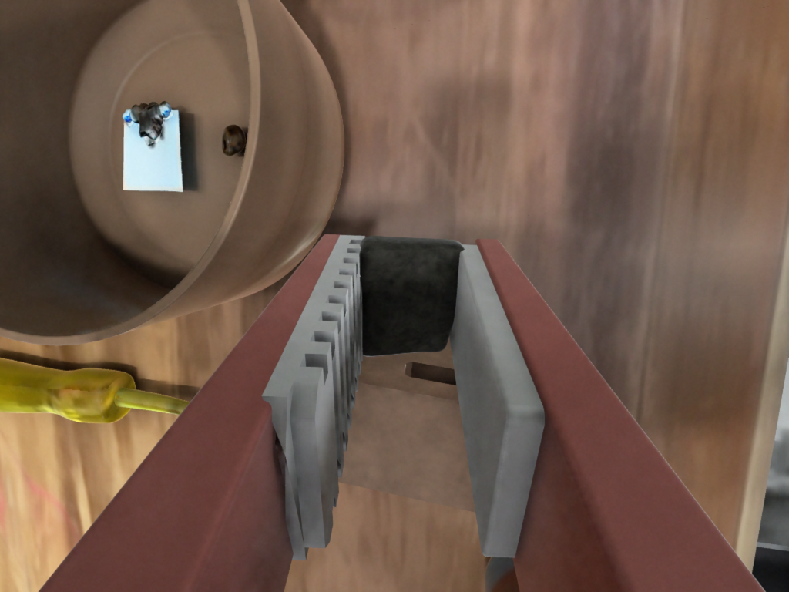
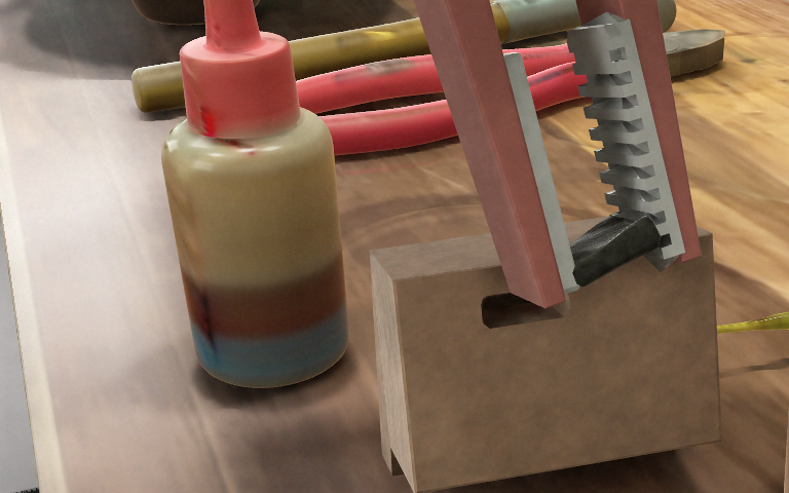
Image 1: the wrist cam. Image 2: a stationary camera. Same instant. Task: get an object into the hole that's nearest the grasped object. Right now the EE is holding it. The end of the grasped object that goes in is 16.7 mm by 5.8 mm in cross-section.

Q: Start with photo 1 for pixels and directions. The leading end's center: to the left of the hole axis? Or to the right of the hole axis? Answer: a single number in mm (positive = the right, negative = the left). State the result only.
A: -8.8
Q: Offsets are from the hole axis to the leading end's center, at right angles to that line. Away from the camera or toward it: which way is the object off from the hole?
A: toward
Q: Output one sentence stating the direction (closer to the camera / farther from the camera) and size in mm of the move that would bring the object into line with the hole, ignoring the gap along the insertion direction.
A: Move it 12.1 mm farther from the camera.
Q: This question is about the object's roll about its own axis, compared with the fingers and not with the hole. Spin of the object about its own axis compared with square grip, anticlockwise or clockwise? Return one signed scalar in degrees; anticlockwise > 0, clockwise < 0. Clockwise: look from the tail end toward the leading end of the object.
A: +11
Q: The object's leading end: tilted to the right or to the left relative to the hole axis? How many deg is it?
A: 1° left
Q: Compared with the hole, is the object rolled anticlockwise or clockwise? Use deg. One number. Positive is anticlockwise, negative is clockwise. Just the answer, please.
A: +20
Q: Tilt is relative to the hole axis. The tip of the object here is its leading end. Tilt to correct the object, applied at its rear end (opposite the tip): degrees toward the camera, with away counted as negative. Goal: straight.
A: -11°
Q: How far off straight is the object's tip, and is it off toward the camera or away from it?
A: 11°, away from the camera
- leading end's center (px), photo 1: (402, 350)
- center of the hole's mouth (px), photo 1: (444, 375)
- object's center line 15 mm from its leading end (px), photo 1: (411, 277)
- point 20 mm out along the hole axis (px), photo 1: (459, 286)
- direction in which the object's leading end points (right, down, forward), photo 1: [-0.09, 0.85, 0.53]
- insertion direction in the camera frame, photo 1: [-0.10, 0.93, 0.36]
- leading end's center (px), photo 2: (581, 249)
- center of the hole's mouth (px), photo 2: (526, 306)
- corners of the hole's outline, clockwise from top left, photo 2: (480, 297), (568, 283), (571, 316), (483, 329)
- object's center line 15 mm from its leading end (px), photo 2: (604, 252)
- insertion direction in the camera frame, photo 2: [-0.19, -0.21, 0.96]
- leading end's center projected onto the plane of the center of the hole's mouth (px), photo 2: (563, 236)
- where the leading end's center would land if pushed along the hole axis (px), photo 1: (396, 401)
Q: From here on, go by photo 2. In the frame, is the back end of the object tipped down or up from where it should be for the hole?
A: up
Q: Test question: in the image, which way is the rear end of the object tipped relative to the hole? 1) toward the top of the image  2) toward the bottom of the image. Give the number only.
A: 1
